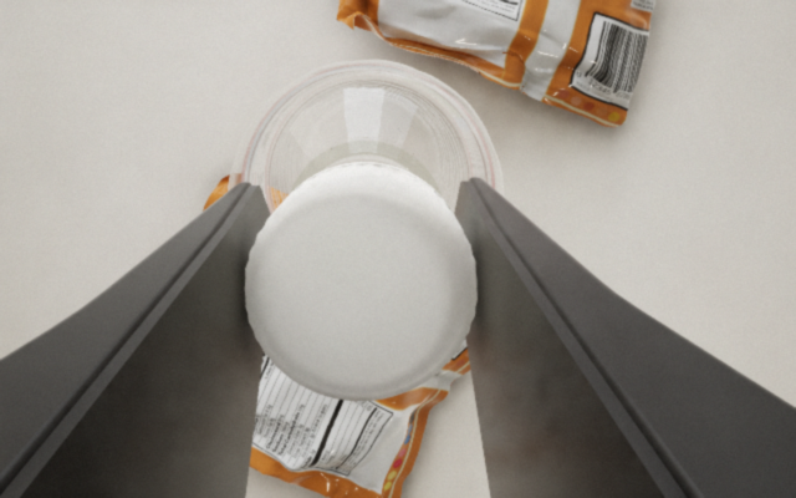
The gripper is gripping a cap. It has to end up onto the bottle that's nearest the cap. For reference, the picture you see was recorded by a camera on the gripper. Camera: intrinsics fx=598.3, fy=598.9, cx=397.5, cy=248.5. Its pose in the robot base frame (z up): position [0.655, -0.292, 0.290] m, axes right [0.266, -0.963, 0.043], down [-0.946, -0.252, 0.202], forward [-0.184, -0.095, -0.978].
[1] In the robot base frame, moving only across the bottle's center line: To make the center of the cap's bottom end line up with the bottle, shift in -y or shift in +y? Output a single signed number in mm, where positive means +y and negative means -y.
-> 0.5
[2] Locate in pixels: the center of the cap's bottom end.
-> (364, 264)
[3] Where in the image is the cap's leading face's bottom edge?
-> (365, 358)
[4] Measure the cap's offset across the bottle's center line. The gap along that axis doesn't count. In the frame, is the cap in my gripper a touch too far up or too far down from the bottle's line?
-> down
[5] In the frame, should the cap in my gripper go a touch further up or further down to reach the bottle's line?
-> up
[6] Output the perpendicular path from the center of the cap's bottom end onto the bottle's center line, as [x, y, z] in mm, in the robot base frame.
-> [1.6, 0.5, 0.0]
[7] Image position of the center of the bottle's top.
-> (365, 222)
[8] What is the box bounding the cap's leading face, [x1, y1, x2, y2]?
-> [262, 161, 464, 358]
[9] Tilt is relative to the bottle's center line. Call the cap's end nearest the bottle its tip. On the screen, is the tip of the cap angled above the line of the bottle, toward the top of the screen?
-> Yes
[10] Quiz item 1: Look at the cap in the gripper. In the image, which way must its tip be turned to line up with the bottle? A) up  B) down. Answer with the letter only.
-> B
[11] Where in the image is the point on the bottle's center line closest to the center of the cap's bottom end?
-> (364, 252)
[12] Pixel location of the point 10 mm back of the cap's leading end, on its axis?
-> (363, 284)
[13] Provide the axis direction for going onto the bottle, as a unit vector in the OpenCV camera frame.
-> [-0.04, -0.20, 0.98]
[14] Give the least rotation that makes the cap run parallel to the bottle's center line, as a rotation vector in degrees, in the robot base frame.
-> [0, 2, 0]
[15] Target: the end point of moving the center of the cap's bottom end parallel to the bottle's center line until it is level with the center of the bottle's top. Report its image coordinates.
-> (366, 231)
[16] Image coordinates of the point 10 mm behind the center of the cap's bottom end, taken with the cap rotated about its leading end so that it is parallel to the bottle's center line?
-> (363, 282)
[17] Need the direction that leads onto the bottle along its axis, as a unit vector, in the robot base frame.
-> [0.00, 0.00, -1.00]
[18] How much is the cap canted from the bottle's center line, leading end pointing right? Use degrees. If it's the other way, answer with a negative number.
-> 0
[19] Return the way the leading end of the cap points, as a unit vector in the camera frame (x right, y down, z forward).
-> [-0.04, -0.23, 0.97]
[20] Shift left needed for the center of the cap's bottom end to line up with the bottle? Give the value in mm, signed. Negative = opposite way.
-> 0.0
